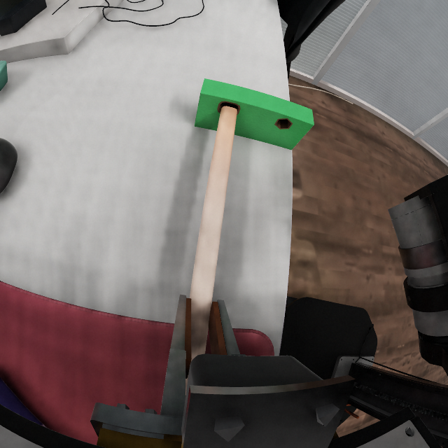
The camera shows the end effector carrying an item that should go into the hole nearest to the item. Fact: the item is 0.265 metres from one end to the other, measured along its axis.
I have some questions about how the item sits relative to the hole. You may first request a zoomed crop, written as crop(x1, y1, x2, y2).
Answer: crop(180, 70, 280, 170)
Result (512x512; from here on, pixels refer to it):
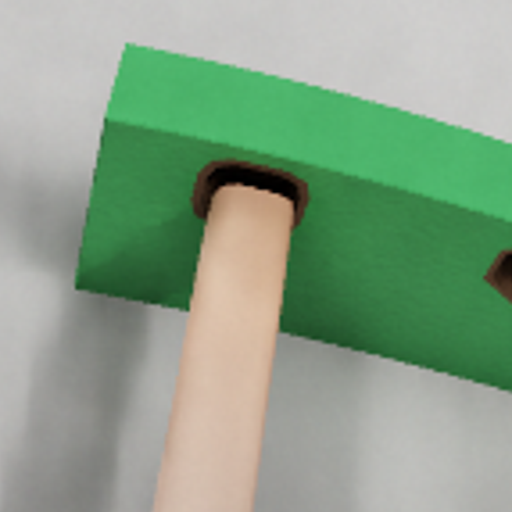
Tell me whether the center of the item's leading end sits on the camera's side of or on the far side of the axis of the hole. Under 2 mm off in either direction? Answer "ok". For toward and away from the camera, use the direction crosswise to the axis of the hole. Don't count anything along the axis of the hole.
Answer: far side
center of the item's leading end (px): [250, 212]
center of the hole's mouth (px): [249, 198]
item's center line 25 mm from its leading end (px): [231, 326]
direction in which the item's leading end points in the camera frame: [0.12, -0.95, 0.29]
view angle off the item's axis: 45°
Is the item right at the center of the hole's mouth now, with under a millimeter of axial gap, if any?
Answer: yes
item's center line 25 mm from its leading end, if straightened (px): [233, 328]
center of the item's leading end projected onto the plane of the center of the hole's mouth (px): [251, 210]
